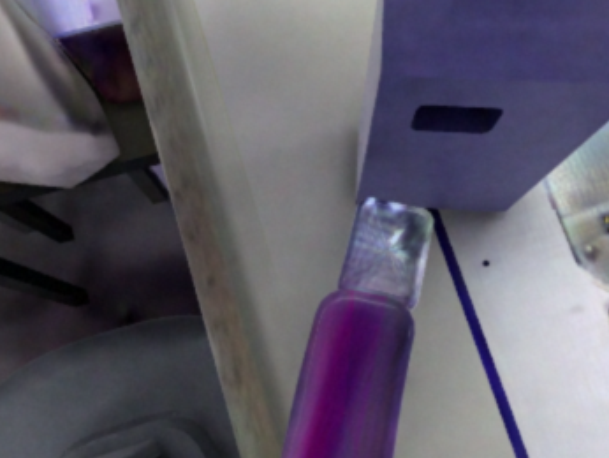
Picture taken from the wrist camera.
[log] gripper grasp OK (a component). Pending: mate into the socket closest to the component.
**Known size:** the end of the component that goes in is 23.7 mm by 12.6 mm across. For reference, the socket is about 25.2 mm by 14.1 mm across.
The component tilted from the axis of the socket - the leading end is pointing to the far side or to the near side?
far side
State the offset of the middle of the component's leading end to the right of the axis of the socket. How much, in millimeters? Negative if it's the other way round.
-17.3
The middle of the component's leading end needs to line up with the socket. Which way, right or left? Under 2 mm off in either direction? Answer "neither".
right
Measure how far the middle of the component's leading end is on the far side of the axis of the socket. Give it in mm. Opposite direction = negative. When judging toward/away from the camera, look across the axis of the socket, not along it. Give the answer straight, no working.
4.4
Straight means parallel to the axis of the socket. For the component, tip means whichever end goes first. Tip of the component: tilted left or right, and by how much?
Right by 9°
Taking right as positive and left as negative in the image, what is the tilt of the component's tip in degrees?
9°
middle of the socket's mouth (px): (455, 120)
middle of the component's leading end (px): (395, 208)
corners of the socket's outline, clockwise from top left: (417, 104), (506, 108), (488, 134), (408, 130)
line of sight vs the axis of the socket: 60°
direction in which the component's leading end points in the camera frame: [0.23, -0.94, 0.26]
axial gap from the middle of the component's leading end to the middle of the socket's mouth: 26.0 mm
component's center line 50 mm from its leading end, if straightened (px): (391, 372)
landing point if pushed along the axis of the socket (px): (397, 131)
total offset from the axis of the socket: 17.8 mm
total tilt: 12°
